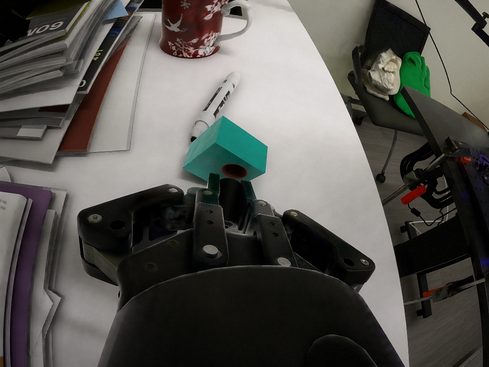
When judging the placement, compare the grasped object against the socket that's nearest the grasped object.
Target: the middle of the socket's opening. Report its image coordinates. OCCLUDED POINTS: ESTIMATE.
[234, 171]

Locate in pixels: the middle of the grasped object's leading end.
[229, 183]

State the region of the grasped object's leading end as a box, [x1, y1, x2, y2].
[218, 177, 240, 188]

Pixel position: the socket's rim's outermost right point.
[246, 174]

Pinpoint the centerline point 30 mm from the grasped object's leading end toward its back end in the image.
[224, 221]

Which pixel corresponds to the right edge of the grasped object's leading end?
[240, 184]

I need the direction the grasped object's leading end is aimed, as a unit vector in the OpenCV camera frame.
[0.09, -0.87, 0.48]

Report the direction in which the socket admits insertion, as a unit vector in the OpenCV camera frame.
[0.13, -0.85, 0.51]

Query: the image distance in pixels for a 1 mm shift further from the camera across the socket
0.7

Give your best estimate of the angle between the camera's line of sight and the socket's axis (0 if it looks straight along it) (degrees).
57°

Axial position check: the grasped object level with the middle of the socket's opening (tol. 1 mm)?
no

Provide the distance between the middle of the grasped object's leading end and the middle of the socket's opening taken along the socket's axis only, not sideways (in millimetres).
7.8 mm

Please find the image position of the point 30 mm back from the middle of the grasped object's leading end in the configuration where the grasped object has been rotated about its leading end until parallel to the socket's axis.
[222, 220]

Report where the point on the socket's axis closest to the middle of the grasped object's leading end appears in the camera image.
[232, 180]

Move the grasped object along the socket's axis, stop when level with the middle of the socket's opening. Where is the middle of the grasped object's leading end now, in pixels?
[231, 174]

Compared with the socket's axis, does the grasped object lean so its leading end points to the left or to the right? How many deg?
left, 2°

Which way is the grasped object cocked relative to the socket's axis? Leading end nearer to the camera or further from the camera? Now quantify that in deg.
nearer, 2°

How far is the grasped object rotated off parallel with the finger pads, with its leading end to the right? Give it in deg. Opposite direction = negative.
0

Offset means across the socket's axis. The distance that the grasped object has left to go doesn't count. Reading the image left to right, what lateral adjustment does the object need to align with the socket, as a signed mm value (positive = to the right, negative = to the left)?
+1.9 mm

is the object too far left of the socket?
yes

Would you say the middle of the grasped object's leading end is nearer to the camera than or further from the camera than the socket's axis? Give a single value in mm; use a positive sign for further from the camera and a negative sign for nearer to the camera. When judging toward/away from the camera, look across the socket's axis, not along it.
4.6

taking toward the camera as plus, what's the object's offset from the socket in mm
-4.6 mm
